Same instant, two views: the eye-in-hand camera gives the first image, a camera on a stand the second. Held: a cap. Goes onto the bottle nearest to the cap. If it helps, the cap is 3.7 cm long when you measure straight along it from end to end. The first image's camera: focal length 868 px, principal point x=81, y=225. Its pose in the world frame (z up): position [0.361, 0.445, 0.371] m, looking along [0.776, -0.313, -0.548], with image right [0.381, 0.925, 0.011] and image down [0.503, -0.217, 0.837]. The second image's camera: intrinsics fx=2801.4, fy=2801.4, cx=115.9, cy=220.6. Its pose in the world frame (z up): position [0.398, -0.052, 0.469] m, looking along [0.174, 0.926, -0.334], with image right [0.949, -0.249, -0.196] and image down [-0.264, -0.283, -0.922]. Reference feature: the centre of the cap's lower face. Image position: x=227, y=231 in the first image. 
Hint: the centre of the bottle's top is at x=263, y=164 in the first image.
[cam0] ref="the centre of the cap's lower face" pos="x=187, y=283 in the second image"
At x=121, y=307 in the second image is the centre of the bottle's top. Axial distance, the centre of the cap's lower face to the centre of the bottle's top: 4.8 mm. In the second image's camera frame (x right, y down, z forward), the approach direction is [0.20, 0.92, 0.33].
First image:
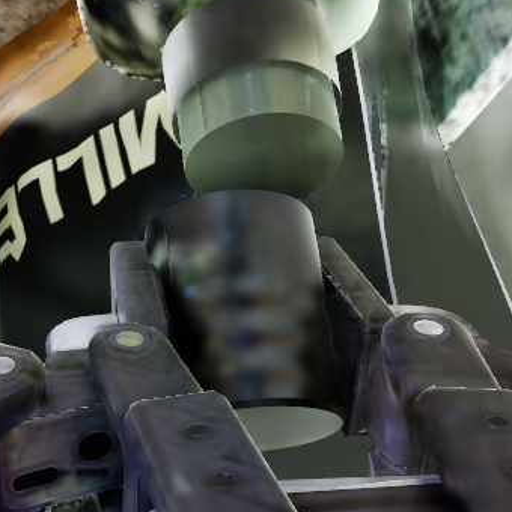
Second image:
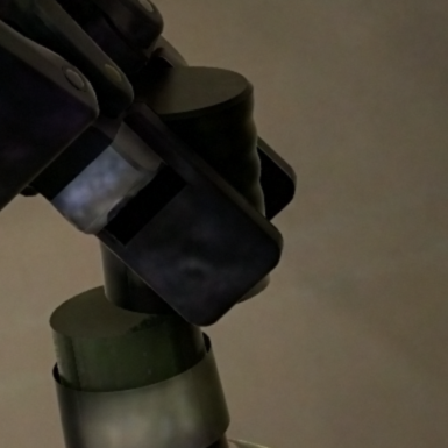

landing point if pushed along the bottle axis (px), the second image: x=192, y=307
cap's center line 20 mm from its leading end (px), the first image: x=240, y=332
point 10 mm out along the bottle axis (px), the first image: x=271, y=211

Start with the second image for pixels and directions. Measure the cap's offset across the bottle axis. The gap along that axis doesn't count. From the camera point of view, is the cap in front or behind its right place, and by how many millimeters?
In front, 7.5 mm

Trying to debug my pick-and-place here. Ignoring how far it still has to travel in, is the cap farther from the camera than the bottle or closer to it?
Closer

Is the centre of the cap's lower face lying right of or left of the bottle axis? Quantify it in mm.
13.1 mm right
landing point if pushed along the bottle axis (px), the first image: x=224, y=210
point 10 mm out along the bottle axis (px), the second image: x=110, y=258

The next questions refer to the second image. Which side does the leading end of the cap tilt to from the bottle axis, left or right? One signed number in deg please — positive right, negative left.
-5

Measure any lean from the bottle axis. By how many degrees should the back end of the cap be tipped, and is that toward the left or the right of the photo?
5°, toward the left.
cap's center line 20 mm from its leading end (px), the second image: x=177, y=181

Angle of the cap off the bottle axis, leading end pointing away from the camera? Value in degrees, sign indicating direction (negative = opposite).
0

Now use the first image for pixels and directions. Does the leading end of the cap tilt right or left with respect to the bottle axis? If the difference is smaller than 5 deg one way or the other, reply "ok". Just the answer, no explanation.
ok

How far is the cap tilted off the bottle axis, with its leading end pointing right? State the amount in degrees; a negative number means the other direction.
0
